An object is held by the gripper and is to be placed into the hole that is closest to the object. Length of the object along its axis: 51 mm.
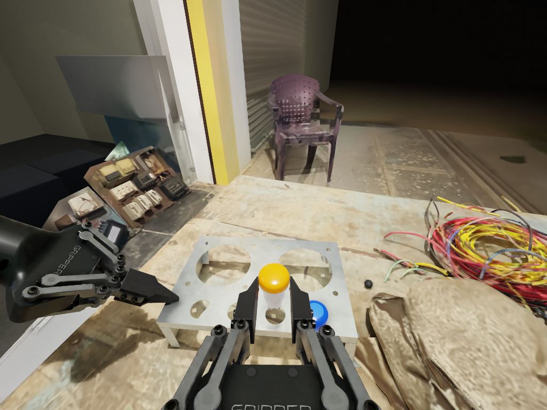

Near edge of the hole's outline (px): (275, 324)
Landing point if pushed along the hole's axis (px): (273, 316)
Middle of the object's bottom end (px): (273, 304)
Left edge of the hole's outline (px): (265, 314)
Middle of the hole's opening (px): (275, 314)
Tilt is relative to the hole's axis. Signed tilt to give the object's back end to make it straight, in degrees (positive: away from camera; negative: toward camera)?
+3°
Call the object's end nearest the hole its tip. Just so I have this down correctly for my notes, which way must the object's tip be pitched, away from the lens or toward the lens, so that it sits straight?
Toward
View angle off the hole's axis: 30°
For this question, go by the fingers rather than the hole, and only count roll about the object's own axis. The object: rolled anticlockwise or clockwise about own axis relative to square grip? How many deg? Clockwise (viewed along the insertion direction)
Anticlockwise, 5°
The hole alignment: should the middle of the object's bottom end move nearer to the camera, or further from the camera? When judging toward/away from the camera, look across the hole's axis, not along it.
Further
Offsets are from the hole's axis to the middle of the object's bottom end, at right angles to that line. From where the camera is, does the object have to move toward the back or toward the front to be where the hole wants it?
back
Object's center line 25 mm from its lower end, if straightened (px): (273, 288)
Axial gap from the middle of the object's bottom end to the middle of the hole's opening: 0.0219 m
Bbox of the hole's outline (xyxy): [265, 305, 285, 324]
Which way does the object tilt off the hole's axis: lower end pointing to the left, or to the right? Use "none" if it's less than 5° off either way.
none
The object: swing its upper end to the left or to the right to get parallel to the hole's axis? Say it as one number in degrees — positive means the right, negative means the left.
0
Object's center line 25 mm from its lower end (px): (273, 290)
